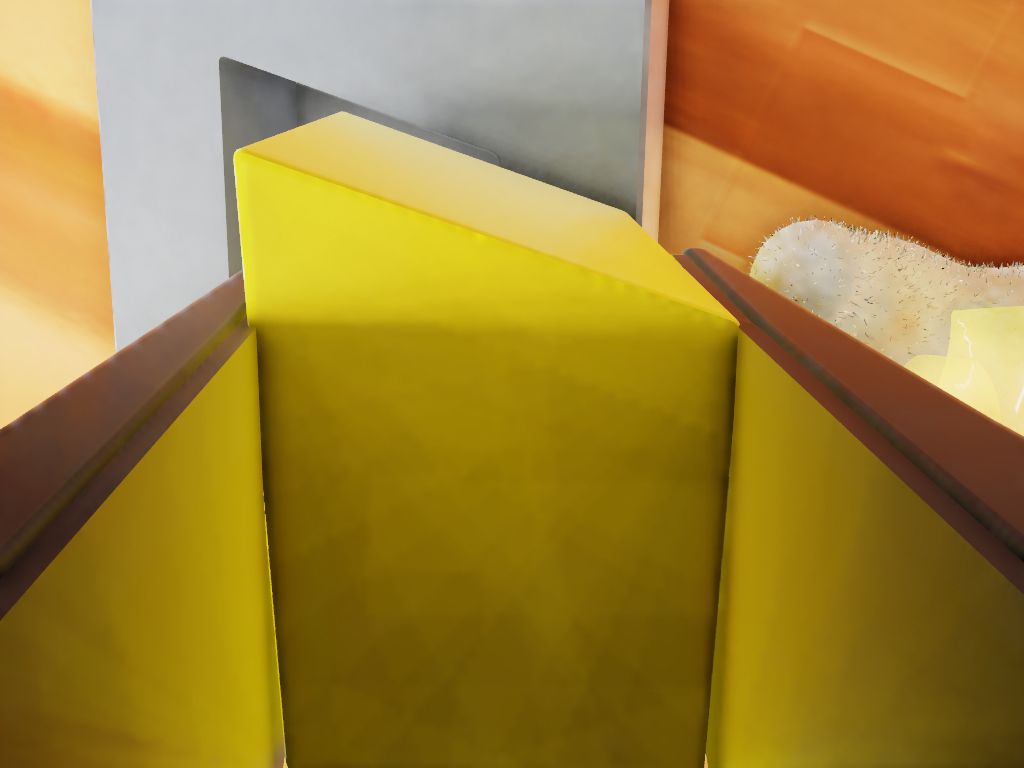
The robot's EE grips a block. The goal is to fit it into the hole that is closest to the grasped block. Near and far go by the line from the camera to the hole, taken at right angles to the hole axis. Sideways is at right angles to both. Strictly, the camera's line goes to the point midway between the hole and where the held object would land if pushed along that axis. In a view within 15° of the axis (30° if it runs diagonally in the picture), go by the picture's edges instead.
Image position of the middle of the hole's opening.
(359, 304)

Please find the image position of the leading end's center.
(487, 362)

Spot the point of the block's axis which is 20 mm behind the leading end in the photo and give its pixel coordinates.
(491, 438)

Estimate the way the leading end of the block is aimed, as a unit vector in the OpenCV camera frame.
[-0.04, -0.32, 0.95]

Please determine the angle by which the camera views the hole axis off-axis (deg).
23

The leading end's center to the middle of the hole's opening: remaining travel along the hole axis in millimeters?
6.5 mm

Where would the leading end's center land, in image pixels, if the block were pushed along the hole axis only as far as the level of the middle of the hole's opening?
(502, 351)

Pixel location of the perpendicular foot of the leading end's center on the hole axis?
(336, 312)

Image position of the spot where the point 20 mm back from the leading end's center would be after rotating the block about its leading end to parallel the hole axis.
(426, 408)

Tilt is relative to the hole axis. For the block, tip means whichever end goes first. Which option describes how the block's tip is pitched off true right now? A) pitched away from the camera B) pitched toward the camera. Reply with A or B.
A

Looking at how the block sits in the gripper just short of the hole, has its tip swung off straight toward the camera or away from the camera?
Its tip has swung 10° away from the camera.

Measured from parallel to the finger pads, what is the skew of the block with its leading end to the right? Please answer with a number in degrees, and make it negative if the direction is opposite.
0

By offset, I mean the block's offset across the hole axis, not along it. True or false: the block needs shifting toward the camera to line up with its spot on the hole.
False

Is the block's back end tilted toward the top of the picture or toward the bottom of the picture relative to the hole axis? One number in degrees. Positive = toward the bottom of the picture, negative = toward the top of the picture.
13

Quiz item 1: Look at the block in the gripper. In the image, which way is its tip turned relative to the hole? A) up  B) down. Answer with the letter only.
A
